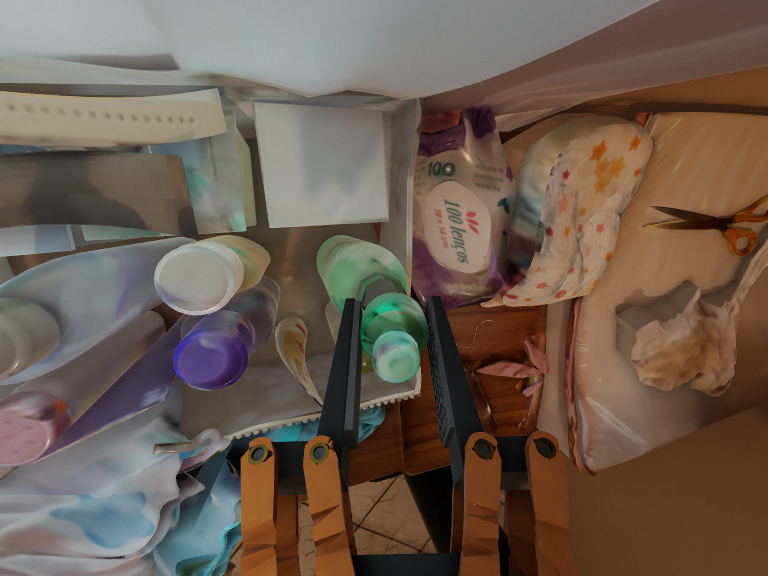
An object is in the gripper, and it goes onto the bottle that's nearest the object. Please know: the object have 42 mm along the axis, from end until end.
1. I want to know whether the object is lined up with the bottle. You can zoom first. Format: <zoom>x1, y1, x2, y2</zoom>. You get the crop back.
<zoom>340, 230, 490, 380</zoom>
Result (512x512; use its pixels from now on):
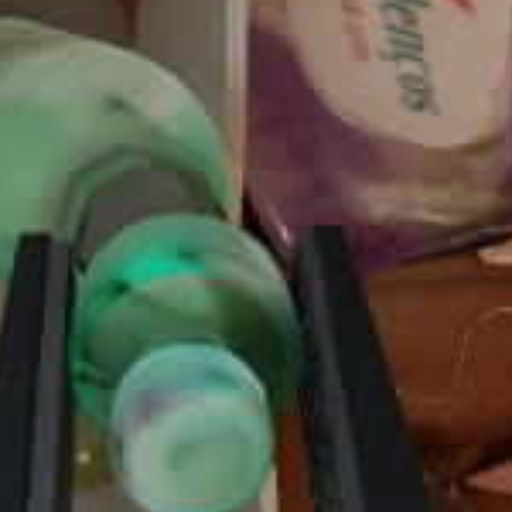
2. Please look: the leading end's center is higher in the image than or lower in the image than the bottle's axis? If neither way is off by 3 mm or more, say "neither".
lower
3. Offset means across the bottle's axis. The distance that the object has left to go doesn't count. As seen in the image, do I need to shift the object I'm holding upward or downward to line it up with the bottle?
upward
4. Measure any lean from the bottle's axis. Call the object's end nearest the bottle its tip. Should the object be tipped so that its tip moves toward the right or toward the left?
Its tip should move toward the left.
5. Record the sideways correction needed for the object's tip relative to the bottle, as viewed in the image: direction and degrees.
Left, 17°
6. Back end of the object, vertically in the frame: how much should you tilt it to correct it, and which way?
3°, up
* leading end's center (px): x=182, y=315
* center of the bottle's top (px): x=153, y=239
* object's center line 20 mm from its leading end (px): x=186, y=373
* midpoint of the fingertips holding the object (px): x=182, y=284
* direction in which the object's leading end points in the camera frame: [0.00, -0.29, 0.96]
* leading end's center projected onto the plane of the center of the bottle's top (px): x=156, y=288
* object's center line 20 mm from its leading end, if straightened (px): x=228, y=362
